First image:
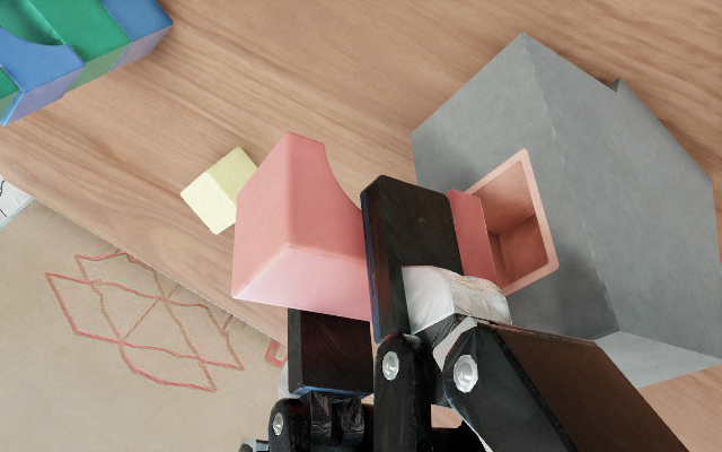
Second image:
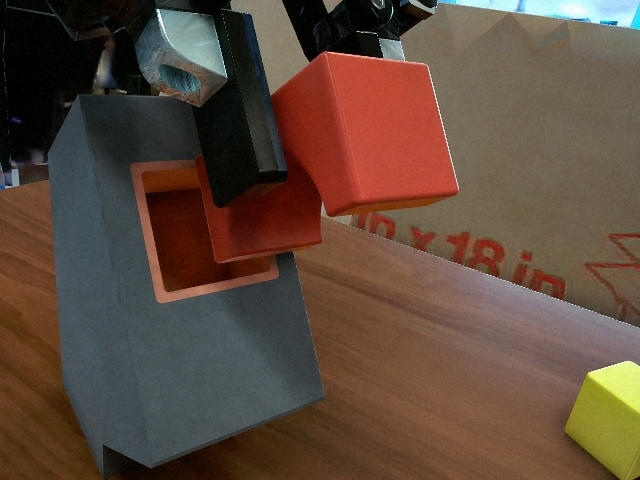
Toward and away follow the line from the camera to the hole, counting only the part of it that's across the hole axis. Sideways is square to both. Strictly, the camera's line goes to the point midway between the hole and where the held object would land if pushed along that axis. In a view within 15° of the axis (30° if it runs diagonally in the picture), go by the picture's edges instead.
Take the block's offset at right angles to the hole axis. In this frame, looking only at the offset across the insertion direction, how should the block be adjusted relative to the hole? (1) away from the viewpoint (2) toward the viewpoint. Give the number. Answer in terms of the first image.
2
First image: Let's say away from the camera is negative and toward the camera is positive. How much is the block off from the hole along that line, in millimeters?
-8.0 mm
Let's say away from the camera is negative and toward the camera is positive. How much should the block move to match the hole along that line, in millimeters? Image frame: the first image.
+8.0 mm
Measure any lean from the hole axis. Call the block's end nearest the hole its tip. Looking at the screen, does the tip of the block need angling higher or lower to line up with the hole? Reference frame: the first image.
Lower
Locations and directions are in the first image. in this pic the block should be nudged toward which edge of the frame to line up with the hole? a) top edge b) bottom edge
a
